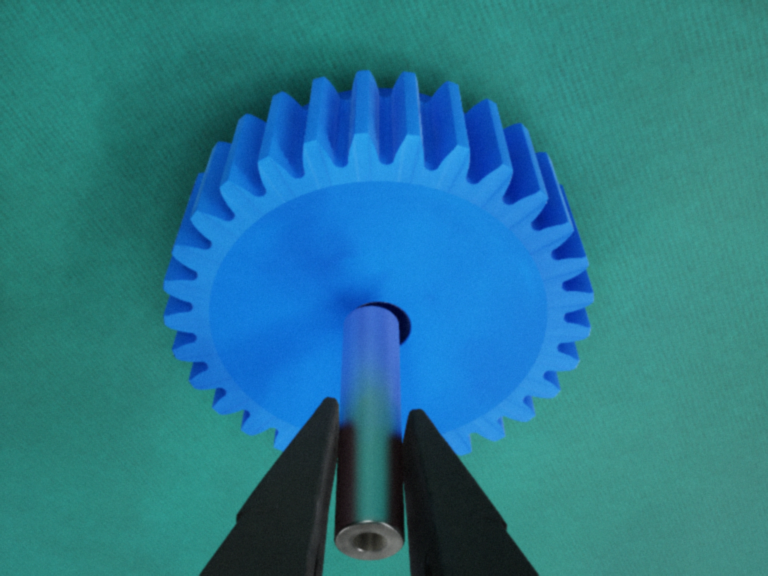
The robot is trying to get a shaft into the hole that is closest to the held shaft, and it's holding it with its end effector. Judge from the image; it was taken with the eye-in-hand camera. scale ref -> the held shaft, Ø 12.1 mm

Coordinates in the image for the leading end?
[371, 325]

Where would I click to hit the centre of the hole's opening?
[378, 327]

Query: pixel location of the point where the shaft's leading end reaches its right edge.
[398, 325]

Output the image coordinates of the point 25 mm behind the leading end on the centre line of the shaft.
[370, 414]

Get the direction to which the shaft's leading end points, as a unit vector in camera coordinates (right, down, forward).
[-0.01, -0.66, 0.75]

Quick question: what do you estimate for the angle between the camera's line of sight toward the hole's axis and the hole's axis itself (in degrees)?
40

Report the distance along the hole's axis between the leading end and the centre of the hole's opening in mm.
6.8 mm

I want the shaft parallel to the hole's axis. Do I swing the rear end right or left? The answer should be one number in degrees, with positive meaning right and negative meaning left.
0

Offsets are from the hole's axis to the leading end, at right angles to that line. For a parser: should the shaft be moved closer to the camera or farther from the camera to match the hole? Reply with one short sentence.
It should be moved farther from the camera.

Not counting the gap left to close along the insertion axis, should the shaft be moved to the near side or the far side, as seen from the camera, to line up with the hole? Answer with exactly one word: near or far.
far

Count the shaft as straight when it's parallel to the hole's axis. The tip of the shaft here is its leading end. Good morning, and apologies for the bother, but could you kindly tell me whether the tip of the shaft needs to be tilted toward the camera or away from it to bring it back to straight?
Away

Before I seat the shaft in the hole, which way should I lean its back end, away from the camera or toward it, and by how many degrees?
Toward the camera, by 4 degrees.
